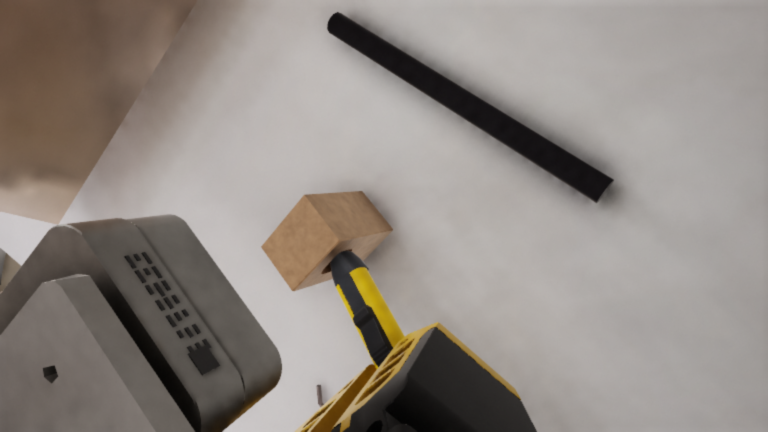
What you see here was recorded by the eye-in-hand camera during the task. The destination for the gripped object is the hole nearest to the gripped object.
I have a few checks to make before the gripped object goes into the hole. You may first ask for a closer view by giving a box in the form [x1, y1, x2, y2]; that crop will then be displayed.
[290, 200, 470, 380]
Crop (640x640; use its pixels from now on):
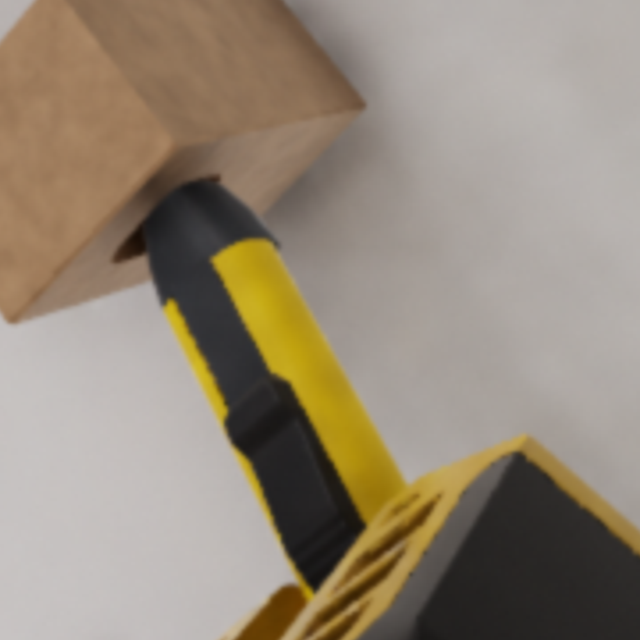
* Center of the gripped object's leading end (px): x=181, y=202
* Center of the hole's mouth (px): x=166, y=219
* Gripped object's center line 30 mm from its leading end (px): x=303, y=432
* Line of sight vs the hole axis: 75°
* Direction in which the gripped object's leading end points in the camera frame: [-0.46, -0.76, 0.46]
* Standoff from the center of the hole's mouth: 2.2 mm
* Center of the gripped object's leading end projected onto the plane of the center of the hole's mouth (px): x=170, y=187
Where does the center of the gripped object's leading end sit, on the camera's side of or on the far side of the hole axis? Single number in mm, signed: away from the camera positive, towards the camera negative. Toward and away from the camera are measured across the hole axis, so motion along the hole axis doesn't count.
-9.6
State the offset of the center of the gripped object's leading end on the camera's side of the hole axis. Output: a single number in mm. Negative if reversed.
9.6
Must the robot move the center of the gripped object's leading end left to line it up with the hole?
Yes
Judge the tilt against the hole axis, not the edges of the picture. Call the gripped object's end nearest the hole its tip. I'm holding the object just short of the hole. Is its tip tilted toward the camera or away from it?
Away from the camera.
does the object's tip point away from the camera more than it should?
yes
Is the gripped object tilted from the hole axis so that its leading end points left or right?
Right
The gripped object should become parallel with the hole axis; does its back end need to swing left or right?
Right
